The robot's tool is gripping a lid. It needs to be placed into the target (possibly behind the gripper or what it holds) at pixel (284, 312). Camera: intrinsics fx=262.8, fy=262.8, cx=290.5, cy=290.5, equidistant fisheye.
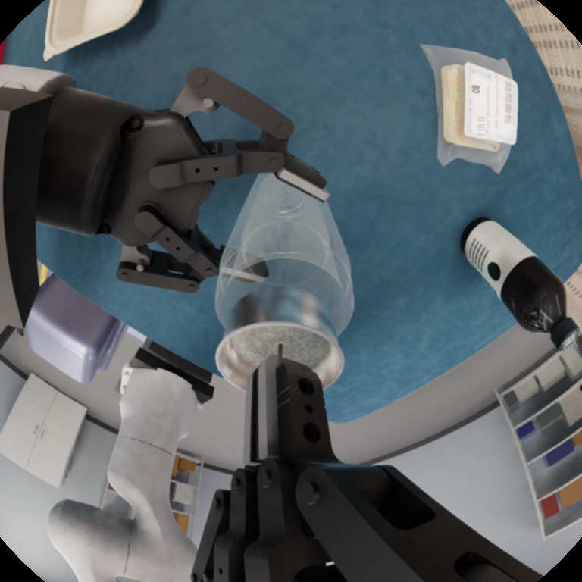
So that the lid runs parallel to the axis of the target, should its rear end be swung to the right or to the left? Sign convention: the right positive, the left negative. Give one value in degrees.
0
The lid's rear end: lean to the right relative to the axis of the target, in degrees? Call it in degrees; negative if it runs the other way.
0
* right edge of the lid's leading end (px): x=333, y=330
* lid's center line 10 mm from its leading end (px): x=280, y=345
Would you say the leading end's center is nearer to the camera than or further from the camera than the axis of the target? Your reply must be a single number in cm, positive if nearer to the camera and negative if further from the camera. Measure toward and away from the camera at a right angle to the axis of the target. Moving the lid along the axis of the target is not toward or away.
-0.79
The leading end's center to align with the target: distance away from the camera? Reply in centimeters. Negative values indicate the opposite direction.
-0.79
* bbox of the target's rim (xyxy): [223, 259, 345, 351]
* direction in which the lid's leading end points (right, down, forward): [0.01, -0.61, 0.79]
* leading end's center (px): x=281, y=328
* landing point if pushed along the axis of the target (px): x=281, y=324
